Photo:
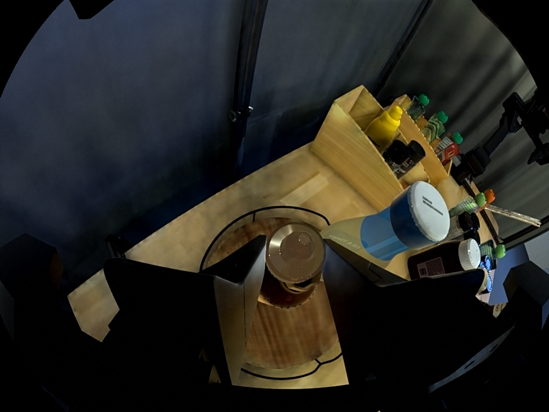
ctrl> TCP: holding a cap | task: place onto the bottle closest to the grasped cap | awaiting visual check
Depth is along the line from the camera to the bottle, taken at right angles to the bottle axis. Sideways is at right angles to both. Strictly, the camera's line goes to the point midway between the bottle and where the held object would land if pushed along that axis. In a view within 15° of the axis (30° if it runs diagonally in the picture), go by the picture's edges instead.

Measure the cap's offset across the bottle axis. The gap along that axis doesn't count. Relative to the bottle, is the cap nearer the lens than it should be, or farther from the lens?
Nearer

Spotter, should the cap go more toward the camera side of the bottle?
No

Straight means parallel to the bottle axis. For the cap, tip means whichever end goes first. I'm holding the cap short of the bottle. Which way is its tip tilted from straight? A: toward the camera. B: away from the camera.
B

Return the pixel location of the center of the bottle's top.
(304, 272)

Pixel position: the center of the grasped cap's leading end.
(292, 256)

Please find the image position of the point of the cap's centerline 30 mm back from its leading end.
(301, 243)

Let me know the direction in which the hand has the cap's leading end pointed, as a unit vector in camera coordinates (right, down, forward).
[-0.03, 0.41, 0.91]

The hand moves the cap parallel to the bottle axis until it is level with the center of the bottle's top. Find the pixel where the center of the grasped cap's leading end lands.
(284, 261)

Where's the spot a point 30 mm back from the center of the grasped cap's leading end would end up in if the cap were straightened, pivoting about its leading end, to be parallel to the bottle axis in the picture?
(311, 242)
